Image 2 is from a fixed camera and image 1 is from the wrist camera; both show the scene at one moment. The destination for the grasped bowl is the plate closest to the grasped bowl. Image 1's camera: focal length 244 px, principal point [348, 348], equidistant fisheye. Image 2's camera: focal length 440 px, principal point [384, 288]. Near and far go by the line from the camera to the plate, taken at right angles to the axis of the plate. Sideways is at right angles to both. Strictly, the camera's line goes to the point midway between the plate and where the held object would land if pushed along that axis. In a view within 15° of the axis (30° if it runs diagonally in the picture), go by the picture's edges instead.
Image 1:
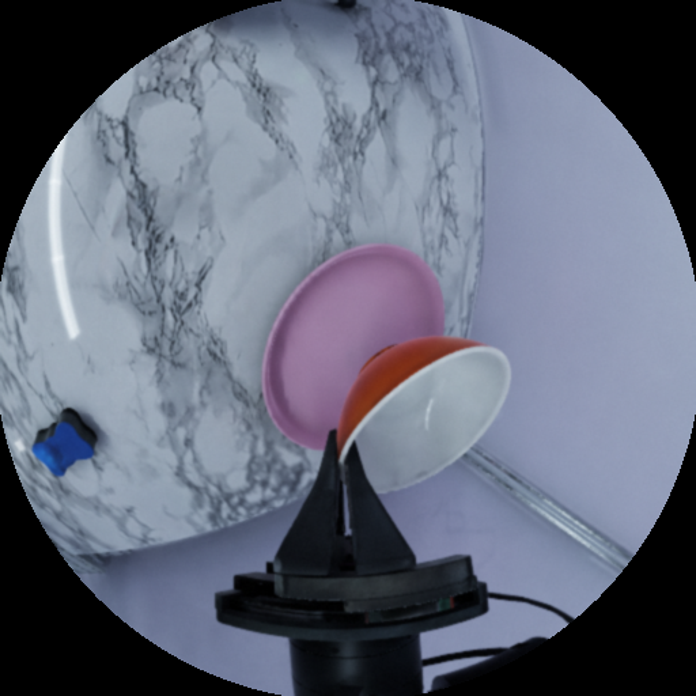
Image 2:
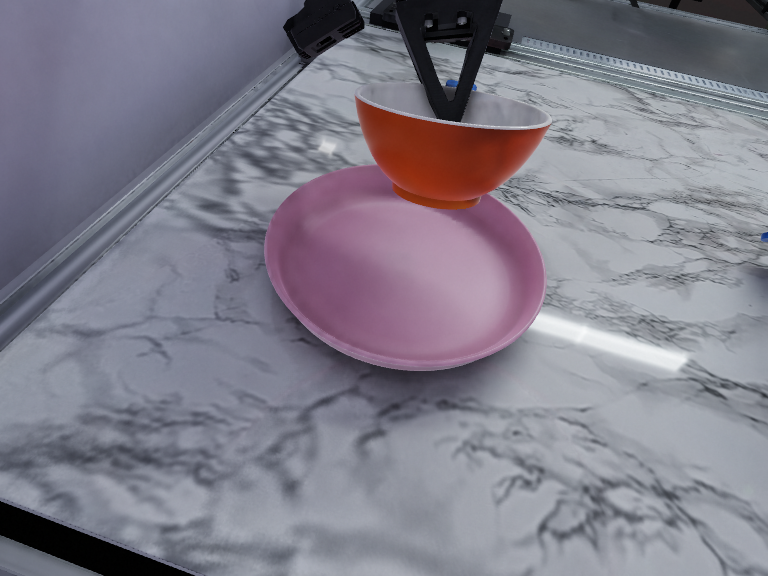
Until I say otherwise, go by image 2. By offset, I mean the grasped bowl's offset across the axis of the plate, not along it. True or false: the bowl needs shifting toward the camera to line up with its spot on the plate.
True
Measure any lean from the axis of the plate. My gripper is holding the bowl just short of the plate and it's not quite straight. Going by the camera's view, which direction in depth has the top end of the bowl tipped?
Away from the camera
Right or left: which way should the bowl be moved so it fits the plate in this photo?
left
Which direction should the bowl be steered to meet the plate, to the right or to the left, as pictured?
It should be steered to the left.
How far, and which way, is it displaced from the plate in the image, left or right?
10.0 mm right
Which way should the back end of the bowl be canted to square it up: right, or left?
It should be canted right.
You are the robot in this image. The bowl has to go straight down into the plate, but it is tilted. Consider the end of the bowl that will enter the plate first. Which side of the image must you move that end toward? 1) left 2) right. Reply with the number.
1
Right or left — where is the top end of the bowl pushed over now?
It is pushed over to the left.
